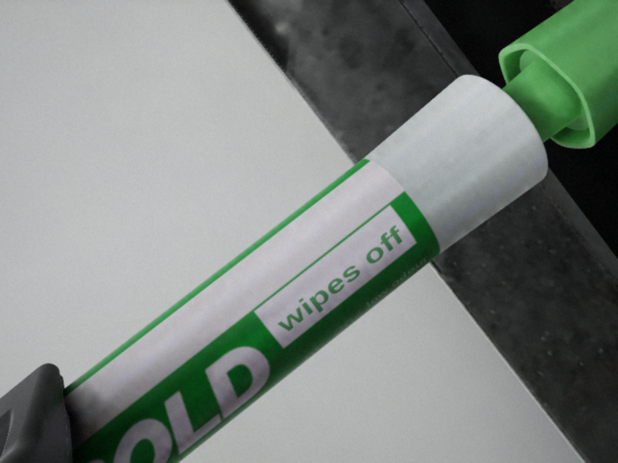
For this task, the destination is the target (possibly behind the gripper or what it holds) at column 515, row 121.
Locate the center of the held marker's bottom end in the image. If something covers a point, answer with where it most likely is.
(499, 129)
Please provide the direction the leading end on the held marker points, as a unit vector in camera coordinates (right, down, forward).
[0.79, -0.61, 0.09]
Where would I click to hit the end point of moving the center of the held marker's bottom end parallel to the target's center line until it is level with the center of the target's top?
(512, 118)
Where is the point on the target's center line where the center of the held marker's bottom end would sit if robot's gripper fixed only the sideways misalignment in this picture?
(502, 131)
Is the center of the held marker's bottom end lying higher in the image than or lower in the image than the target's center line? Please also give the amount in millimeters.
higher, 0.6 mm
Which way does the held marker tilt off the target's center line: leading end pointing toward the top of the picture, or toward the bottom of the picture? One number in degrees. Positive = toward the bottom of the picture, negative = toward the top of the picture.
+0.1
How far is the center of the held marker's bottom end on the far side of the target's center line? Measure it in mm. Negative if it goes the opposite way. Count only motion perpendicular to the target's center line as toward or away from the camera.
+0.6
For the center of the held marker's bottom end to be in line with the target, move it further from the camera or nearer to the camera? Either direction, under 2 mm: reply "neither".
neither
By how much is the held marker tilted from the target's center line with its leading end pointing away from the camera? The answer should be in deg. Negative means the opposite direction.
+5.0
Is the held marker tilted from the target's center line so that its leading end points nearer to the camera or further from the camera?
further
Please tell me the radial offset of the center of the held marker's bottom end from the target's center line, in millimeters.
0.8 mm
